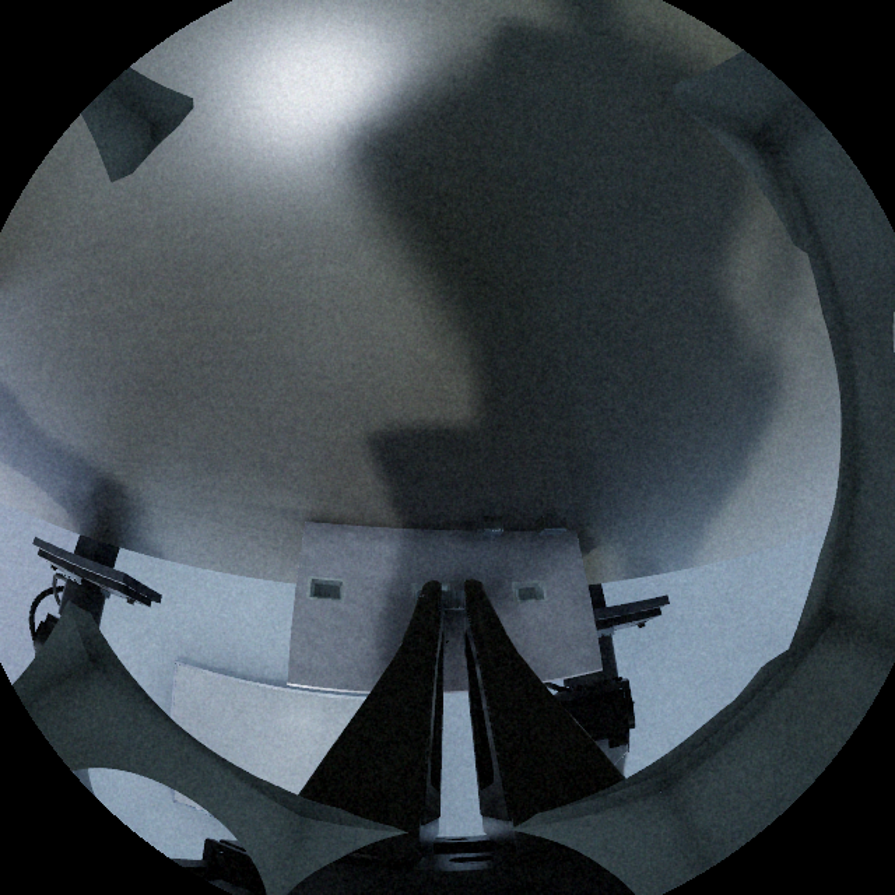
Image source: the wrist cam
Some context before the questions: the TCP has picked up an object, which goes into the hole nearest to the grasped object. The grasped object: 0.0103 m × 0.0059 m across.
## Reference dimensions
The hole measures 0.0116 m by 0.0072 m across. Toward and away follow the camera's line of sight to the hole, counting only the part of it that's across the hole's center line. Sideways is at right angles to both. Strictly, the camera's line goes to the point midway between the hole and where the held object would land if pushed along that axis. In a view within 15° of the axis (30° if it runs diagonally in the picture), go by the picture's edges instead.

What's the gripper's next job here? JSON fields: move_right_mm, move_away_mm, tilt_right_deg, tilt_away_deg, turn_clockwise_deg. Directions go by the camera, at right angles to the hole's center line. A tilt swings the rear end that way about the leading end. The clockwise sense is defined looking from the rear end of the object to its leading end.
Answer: {"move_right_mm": -7.2, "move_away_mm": 2.3, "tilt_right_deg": 1, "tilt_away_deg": 16, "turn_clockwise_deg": -2}

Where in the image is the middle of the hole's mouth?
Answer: (431,594)

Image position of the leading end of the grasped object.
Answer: (452,600)

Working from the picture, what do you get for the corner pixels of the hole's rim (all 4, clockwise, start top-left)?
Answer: (415,585), (446,585), (447,604), (415,603)

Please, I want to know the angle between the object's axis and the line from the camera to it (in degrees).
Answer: 1 deg

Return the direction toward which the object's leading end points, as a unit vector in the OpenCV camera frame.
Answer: [0.00, 0.44, 0.90]

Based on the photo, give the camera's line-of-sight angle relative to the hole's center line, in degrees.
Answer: 16 deg

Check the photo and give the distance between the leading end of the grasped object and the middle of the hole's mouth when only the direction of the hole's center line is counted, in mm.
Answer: 15.2 mm

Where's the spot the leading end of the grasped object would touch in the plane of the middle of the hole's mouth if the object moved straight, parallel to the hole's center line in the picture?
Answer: (444,610)

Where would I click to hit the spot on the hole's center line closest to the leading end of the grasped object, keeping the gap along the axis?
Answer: (437,583)
